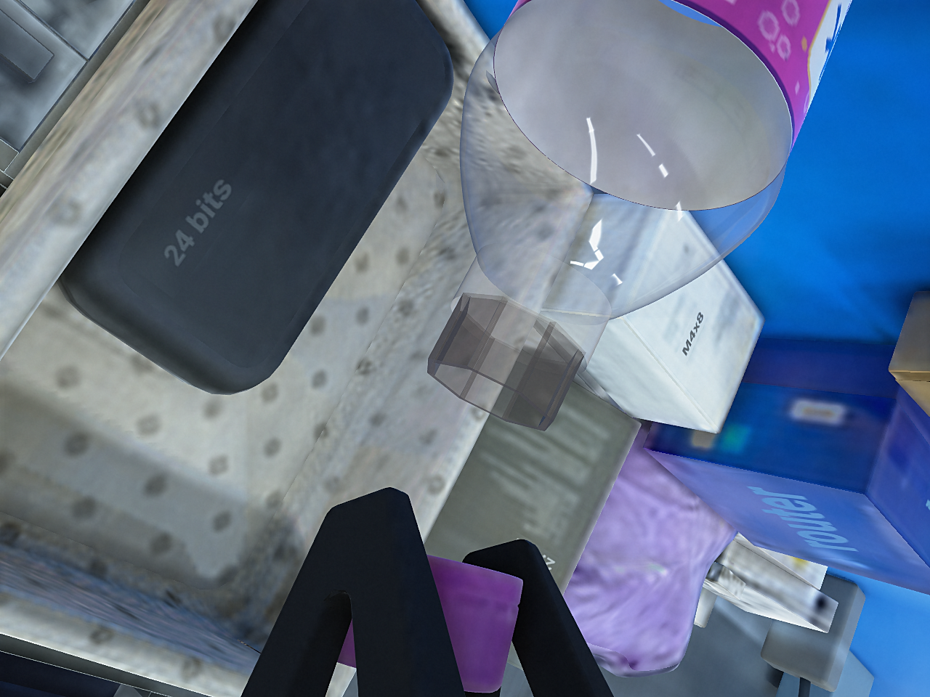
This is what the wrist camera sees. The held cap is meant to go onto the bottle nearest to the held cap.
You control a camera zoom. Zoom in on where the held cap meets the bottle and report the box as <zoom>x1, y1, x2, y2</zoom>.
<zoom>260, 230, 720, 690</zoom>
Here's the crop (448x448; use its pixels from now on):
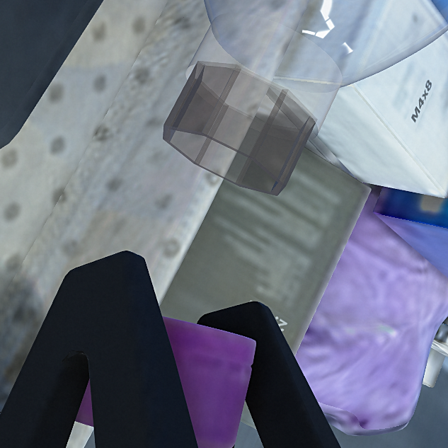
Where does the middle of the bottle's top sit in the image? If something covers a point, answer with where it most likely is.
[221, 161]
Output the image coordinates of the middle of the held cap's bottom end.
[166, 321]
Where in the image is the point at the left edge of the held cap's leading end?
[75, 302]
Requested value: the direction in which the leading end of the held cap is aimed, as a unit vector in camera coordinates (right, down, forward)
[0.20, -0.93, 0.31]
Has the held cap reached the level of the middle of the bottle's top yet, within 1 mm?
no
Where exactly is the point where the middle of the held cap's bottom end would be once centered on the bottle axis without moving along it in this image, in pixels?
[146, 311]
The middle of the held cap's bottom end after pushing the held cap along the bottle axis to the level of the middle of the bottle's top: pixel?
[240, 170]
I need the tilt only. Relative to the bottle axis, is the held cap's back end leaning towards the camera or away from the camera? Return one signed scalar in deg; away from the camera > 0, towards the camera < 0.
-1
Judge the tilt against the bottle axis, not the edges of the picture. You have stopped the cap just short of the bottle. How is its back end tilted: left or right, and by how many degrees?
Right, 15°
